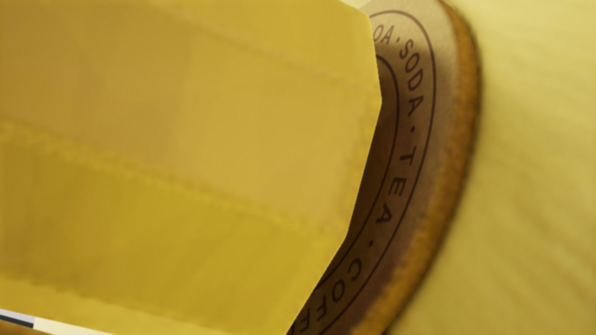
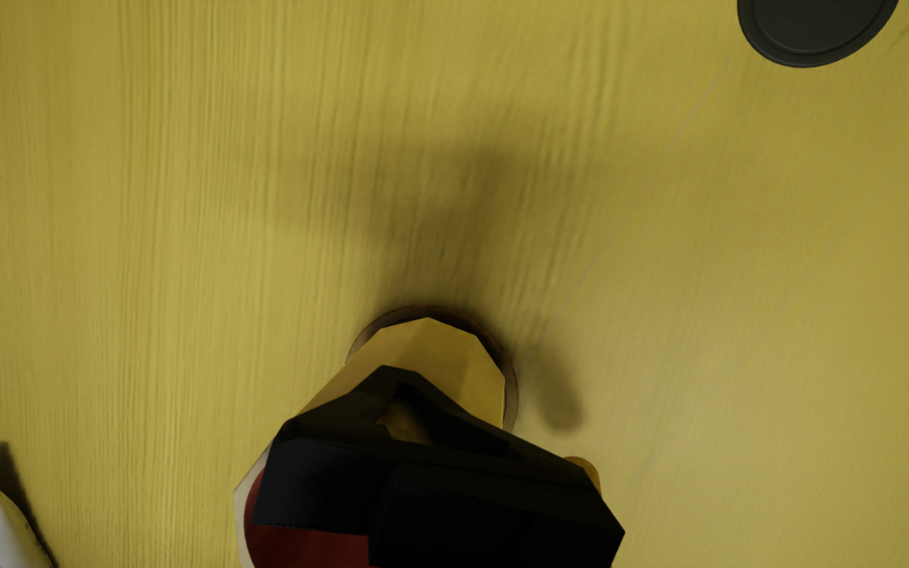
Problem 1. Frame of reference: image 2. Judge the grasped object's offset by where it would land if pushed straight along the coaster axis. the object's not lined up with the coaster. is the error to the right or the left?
to the right
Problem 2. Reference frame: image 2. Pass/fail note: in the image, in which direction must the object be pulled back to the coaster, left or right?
Left
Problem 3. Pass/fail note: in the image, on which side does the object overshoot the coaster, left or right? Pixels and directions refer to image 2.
Right
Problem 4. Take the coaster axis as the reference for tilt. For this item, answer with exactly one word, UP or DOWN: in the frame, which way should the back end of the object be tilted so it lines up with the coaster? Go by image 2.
UP
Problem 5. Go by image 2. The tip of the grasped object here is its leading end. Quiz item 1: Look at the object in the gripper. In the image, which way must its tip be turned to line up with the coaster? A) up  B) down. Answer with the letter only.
B
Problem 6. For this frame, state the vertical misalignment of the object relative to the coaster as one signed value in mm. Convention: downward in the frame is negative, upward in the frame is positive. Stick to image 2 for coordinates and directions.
+5.8 mm
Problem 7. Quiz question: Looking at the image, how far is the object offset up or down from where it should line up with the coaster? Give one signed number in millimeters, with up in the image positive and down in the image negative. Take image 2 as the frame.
+5.8 mm
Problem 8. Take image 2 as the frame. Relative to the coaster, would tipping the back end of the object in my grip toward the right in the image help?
No
